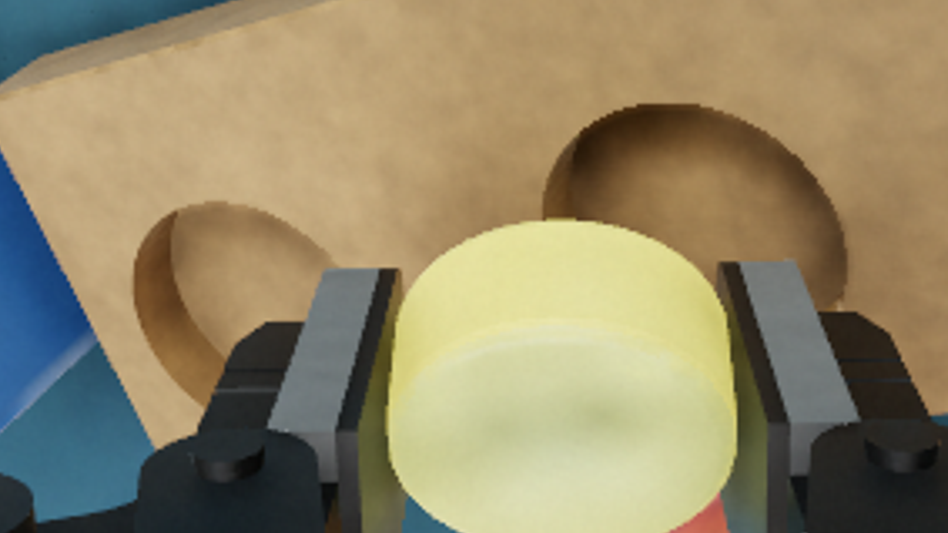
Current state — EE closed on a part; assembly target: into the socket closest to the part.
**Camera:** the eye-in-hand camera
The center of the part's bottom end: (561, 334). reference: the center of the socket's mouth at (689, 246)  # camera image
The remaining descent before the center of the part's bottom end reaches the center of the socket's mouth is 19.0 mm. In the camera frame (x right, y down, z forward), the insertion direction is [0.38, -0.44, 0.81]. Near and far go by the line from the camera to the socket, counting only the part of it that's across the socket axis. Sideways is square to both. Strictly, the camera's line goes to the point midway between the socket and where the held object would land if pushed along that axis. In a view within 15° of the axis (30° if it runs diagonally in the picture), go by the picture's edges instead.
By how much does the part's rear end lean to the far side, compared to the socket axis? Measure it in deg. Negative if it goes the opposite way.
2.7
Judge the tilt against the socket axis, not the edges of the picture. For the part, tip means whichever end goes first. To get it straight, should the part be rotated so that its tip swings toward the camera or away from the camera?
Away from the camera
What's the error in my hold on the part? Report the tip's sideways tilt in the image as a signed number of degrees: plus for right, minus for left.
-23.6°
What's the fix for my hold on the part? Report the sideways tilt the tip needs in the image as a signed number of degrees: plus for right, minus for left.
23.6°
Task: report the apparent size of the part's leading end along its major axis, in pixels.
331
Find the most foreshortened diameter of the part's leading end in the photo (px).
229
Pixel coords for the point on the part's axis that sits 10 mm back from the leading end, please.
(561, 420)
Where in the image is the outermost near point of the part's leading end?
(634, 223)
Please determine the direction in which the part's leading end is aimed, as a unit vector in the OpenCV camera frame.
[0.03, -0.65, 0.76]
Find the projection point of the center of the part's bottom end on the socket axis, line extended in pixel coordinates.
(625, 352)
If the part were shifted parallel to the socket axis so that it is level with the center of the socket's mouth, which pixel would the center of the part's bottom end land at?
(631, 230)
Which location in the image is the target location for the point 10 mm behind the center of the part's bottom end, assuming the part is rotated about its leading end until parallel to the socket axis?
(519, 396)
